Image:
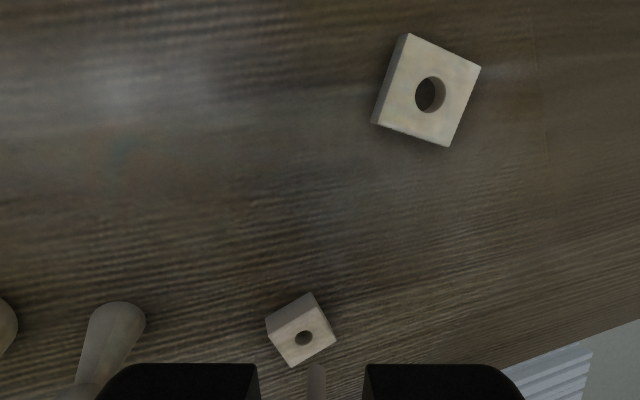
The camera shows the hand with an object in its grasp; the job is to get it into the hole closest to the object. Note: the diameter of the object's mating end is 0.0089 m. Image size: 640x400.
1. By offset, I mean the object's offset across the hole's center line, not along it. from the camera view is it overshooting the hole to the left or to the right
to the right
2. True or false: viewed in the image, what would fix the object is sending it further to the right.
False
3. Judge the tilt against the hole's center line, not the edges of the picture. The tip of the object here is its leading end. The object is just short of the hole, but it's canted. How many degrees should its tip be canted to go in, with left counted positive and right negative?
+16°
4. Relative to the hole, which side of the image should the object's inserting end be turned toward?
Left
